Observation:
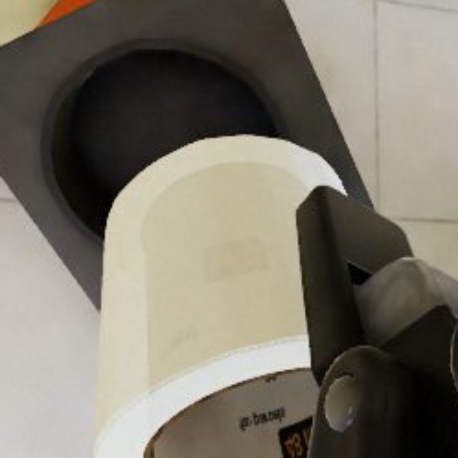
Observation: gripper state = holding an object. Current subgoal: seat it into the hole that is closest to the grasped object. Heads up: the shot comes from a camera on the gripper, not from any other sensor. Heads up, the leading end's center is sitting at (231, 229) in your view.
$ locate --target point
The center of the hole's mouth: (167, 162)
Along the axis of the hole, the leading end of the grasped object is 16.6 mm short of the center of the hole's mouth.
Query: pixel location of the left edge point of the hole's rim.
(50, 138)
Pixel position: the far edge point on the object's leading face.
(204, 304)
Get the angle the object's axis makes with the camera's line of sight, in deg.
48°
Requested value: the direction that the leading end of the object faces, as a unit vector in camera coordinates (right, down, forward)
[-0.23, -0.60, 0.76]
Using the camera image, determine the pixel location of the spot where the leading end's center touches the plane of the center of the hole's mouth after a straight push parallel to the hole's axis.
(233, 199)
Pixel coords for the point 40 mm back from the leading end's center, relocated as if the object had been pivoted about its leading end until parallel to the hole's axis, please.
(224, 348)
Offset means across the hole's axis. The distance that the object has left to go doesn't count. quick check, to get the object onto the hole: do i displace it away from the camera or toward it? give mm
toward the camera, 7.1 mm
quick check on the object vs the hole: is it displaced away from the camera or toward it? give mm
away from the camera, 7.1 mm
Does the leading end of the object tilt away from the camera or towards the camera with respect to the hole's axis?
Towards
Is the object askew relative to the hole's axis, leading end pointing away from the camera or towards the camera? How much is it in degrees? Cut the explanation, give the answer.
Towards, 15°
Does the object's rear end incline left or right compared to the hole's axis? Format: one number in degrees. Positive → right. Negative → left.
+14
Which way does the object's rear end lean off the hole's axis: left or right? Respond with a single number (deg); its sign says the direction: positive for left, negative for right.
-14
